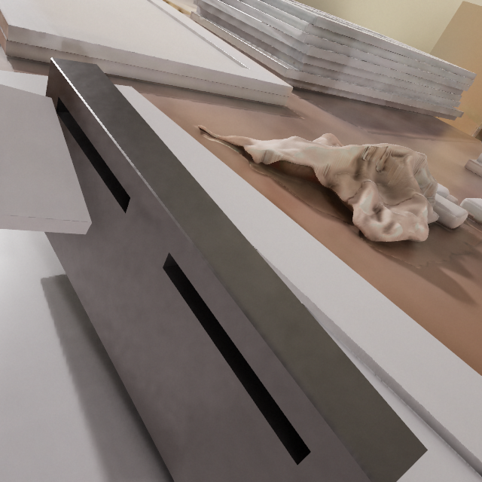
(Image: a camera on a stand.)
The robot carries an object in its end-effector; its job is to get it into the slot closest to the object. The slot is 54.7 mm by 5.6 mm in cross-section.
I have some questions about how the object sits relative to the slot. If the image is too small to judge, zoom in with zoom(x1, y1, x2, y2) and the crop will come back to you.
zoom(0, 30, 280, 310)
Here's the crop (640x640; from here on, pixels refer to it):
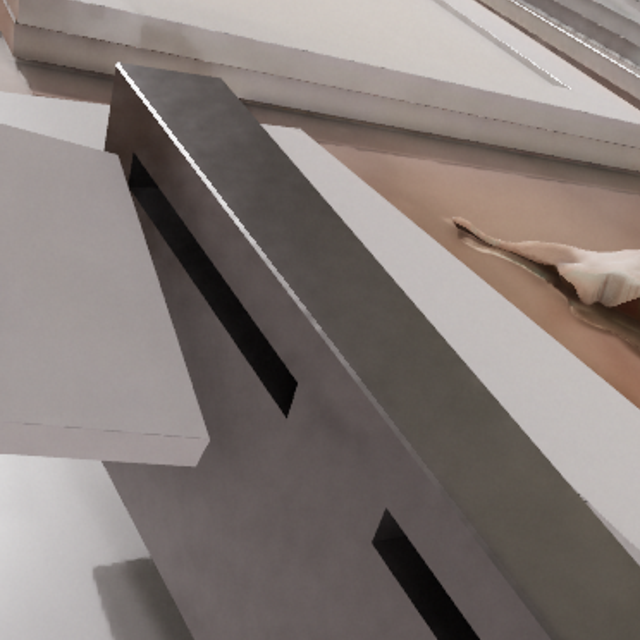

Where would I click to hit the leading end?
[153, 295]

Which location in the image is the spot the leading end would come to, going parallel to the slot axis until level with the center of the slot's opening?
[210, 295]

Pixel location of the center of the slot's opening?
[203, 273]

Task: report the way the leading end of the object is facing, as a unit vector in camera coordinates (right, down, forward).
[0.73, 0.05, 0.68]

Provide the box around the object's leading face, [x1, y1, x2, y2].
[107, 154, 210, 466]

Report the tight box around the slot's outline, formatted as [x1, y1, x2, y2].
[127, 151, 298, 419]

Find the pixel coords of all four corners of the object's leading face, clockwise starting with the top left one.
[118, 154], [210, 438], [195, 466], [107, 182]

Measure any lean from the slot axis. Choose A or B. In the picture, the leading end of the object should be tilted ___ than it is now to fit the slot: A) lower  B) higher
B

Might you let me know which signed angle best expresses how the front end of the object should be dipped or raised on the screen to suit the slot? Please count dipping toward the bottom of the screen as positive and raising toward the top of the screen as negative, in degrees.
-10°

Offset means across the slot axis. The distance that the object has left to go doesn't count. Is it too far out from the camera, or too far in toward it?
Too far in toward the camera, 1.7 mm.

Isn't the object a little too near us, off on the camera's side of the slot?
Yes

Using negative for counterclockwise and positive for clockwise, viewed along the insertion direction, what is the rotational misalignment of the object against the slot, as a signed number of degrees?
+8°

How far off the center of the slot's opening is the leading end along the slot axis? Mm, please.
7.6 mm

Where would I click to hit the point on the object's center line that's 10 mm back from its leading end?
[70, 281]
